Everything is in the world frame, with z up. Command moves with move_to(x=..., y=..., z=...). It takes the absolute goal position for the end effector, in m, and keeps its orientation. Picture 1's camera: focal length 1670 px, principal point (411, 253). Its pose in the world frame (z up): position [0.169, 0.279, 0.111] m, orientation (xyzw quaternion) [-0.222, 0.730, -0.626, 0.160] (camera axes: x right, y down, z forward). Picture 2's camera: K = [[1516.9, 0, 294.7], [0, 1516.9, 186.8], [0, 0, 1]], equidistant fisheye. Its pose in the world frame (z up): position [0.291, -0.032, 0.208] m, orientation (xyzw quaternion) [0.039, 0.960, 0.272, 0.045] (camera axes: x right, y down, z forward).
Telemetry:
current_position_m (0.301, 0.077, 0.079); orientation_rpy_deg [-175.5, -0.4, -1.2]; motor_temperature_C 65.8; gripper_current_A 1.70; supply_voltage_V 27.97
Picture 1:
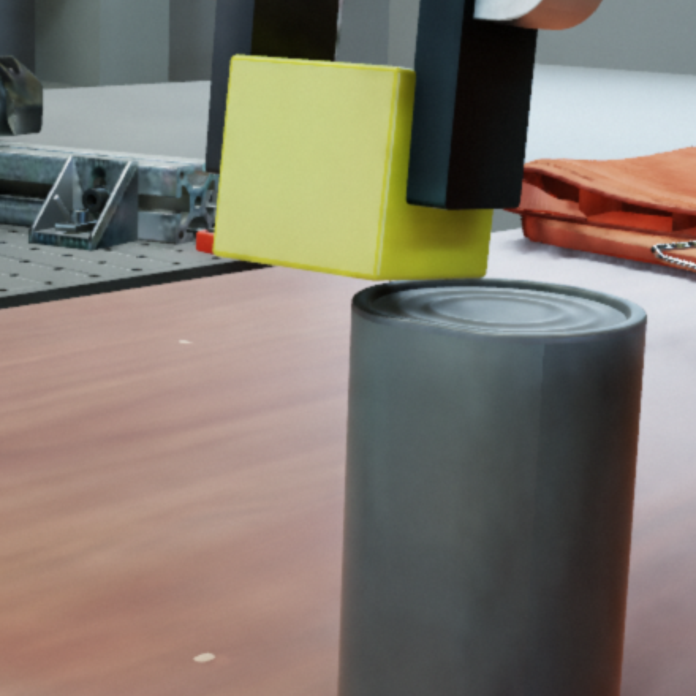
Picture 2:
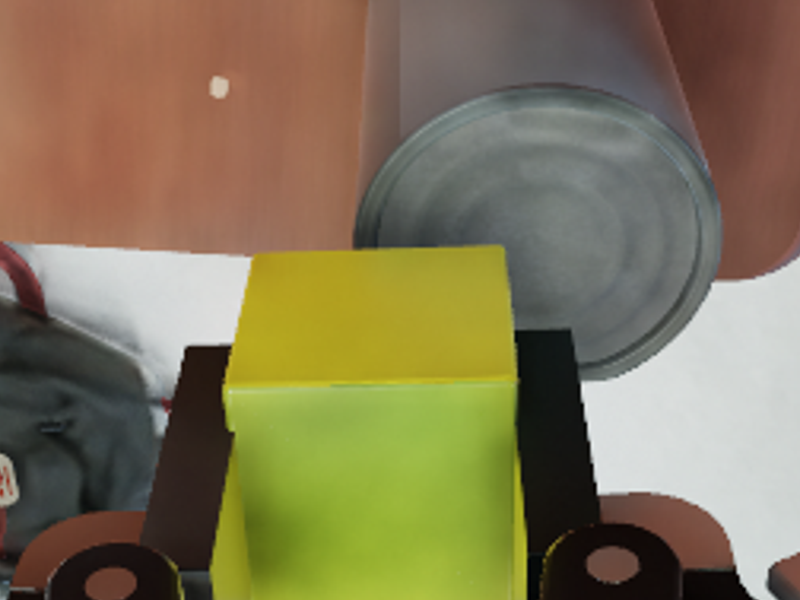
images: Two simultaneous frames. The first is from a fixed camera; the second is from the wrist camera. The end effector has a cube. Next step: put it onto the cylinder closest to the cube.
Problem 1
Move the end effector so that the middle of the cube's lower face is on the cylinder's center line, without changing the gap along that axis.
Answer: move_to(x=0.282, y=0.066, z=0.079)

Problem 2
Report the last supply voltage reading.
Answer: 27.97 V

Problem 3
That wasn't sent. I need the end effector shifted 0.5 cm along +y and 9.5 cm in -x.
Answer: move_to(x=0.206, y=0.082, z=0.079)
